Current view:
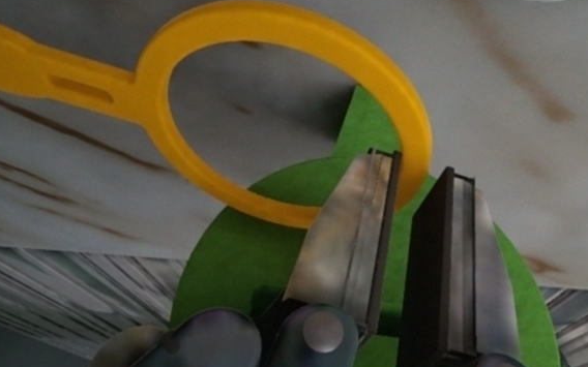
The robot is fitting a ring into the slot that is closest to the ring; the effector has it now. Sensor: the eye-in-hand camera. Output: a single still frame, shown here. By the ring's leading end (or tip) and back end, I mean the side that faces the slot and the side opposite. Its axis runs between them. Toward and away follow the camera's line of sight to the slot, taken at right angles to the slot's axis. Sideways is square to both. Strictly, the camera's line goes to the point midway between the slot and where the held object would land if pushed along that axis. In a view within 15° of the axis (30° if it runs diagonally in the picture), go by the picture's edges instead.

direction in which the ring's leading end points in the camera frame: [-0.20, 0.59, 0.78]
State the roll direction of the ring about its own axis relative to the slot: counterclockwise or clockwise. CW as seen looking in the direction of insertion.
clockwise
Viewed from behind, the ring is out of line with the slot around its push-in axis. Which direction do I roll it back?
Counterclockwise
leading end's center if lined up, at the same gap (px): (378, 317)
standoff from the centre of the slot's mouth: 0.5 mm
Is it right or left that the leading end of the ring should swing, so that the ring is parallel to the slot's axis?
left
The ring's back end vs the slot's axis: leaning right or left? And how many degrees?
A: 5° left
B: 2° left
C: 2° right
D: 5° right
B
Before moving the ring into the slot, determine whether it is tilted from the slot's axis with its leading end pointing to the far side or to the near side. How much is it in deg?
near side, 3°
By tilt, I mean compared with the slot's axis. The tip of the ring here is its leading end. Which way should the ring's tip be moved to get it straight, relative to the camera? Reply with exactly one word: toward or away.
away
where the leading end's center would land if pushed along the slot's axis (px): (270, 217)
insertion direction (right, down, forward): [-0.20, 0.54, 0.81]
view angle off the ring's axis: 30°
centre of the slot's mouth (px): (378, 317)
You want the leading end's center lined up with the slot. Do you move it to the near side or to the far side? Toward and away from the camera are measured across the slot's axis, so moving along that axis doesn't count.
near side
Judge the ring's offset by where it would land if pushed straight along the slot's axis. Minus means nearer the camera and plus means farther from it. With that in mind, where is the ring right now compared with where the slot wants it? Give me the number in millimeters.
+11.0 mm
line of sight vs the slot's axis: 22°
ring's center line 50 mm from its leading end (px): (292, 72)
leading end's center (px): (270, 216)
